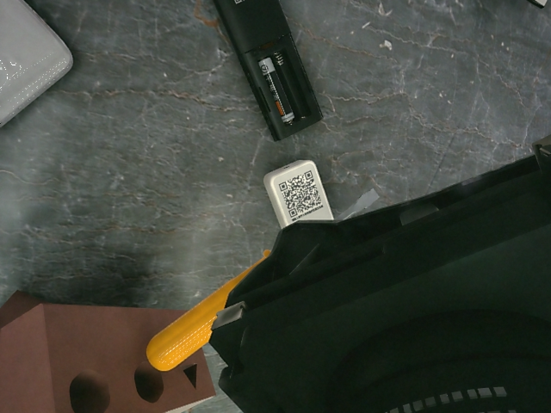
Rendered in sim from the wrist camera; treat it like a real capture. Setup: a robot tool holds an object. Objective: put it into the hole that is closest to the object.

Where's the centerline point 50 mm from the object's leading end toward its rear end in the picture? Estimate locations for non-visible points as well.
x=241, y=293

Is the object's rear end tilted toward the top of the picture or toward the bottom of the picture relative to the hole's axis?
up

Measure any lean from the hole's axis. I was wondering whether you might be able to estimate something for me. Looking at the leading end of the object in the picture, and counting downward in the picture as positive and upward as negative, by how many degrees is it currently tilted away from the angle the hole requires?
+9°

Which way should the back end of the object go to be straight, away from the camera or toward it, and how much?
Toward the camera, 18 degrees.

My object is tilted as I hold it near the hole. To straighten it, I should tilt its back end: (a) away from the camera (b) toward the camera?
b

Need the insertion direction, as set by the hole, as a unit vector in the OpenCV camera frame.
[-0.84, 0.50, 0.21]

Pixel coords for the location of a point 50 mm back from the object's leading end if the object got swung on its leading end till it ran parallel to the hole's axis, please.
x=241, y=312

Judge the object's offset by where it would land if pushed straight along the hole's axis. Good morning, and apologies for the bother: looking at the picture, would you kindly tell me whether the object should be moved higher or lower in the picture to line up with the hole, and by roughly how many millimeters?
Lower, by 7.6 mm

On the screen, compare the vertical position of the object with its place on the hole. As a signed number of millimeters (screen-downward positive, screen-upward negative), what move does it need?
+7.6 mm

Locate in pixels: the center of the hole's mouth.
x=149, y=381

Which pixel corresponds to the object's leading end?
x=151, y=361

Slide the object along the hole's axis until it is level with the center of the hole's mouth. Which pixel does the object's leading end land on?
x=143, y=365

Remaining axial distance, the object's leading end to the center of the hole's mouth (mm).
4.9 mm

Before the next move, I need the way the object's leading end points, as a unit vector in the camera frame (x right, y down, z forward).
[-0.80, 0.58, -0.13]

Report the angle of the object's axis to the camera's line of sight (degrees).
70 degrees
